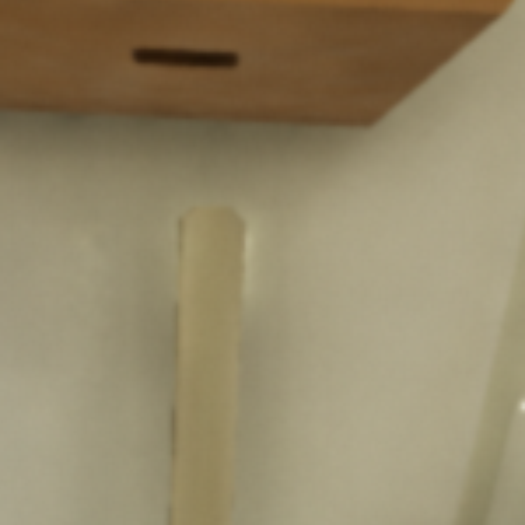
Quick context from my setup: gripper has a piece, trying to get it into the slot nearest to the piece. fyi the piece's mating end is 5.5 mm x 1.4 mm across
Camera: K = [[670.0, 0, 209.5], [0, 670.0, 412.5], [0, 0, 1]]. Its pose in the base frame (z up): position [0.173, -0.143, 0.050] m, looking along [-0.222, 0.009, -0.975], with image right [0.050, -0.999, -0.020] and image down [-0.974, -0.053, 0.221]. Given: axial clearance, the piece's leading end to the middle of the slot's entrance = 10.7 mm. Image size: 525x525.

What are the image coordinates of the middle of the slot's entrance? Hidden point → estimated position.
x=186, y=58
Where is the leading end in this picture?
x=213, y=207
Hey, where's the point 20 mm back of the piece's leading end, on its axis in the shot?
x=200, y=453
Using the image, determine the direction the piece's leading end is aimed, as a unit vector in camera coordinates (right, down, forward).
[0.05, -0.99, -0.14]
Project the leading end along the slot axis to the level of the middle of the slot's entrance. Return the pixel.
x=220, y=60
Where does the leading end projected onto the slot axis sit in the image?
x=180, y=205
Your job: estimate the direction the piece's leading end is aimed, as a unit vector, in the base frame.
[1.00, 0.00, -0.09]
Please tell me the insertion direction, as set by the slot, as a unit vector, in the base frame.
[1.00, 0.00, 0.00]
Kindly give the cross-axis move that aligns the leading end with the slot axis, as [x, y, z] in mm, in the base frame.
[0.0, 2.6, 0.2]
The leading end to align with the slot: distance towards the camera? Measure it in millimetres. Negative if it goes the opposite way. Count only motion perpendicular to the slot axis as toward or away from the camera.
0.1
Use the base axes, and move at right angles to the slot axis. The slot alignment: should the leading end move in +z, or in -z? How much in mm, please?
+z, 0.2 mm
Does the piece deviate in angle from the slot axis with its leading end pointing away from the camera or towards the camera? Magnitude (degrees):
Away, 5°
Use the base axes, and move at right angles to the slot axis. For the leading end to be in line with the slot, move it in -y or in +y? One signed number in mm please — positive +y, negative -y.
2.6
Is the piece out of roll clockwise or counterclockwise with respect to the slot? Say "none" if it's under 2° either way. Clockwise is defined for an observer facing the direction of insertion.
Clockwise
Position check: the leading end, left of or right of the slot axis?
Right
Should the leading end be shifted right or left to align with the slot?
Left
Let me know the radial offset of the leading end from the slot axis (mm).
2.6 mm
